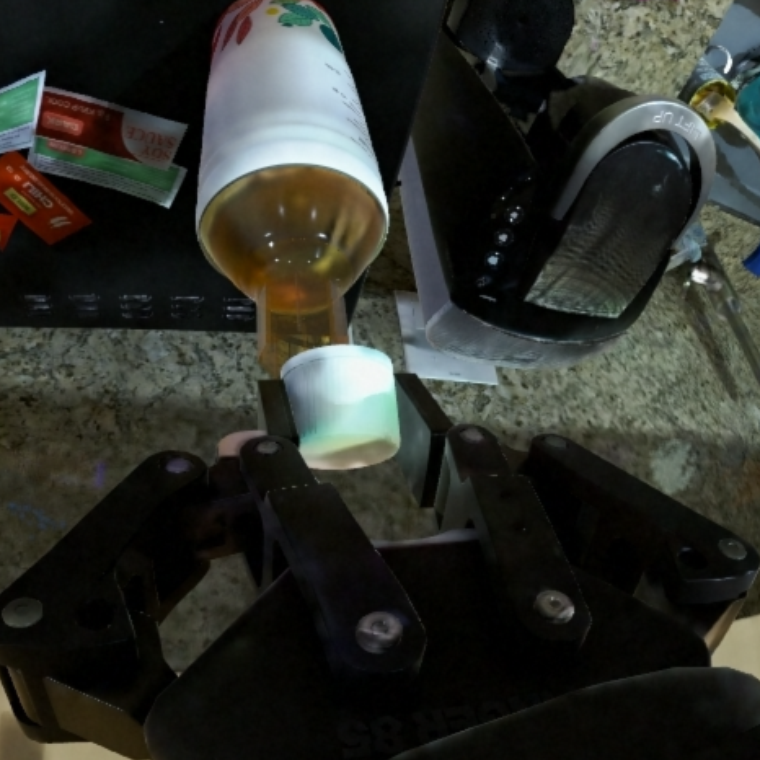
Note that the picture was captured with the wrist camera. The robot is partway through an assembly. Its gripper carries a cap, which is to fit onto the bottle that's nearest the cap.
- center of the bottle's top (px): (303, 359)
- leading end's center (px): (336, 370)
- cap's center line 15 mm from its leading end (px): (339, 420)
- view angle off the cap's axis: 63.8°
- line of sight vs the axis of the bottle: 56.2°
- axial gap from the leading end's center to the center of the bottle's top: 5 mm
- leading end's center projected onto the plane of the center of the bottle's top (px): (334, 356)

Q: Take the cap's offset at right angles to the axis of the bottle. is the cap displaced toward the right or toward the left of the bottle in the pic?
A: toward the right

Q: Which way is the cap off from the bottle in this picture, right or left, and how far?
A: Right, 9 mm

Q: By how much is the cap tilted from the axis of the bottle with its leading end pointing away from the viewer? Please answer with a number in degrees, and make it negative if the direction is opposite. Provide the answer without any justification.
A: -6.3

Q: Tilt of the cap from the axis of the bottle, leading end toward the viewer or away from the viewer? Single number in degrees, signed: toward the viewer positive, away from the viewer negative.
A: 6.3

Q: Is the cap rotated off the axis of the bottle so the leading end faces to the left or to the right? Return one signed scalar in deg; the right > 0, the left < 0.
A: 1.4
